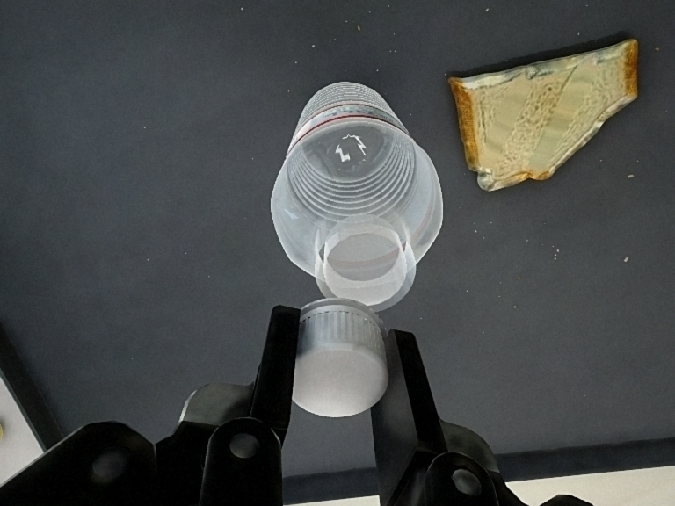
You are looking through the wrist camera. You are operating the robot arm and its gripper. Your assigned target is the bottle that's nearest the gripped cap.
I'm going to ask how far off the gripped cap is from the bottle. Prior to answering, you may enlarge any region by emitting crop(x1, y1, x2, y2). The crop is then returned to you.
crop(220, 190, 460, 430)
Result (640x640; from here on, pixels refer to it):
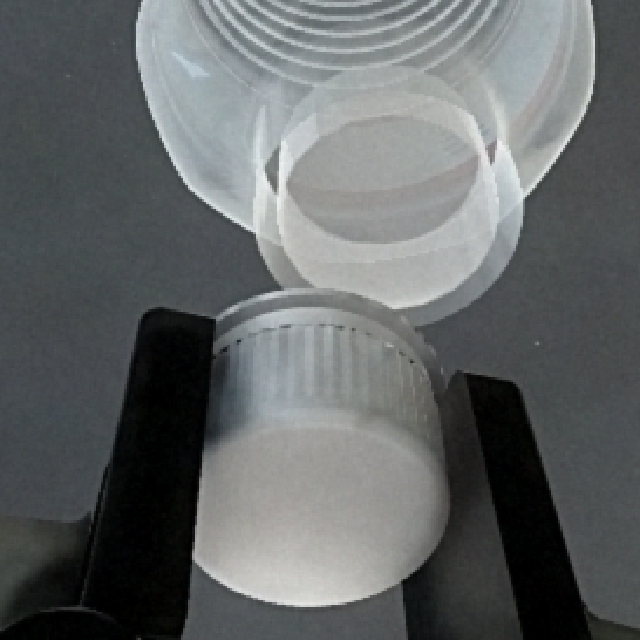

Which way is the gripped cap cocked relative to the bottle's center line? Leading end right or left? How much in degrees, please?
0 degrees

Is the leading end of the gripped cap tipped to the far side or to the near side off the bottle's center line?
Near side

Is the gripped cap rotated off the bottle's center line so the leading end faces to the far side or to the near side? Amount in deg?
5 degrees to the near side

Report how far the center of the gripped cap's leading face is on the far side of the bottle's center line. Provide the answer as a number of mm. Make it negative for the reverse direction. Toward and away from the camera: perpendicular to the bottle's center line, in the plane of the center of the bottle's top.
16.4

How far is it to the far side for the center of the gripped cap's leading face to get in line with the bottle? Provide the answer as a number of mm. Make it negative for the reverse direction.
-16.4

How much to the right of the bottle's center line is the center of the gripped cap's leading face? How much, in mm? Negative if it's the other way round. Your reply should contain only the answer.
-9.1

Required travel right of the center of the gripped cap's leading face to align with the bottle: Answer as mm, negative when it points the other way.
9.1
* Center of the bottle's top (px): x=388, y=217
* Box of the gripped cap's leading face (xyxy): [173, 284, 444, 492]
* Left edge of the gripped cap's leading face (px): x=174, y=402
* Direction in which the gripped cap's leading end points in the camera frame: [-0.01, -0.51, 0.86]
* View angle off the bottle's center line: 28 degrees
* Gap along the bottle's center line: 6.1 mm
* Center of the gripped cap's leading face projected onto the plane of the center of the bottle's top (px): x=309, y=359
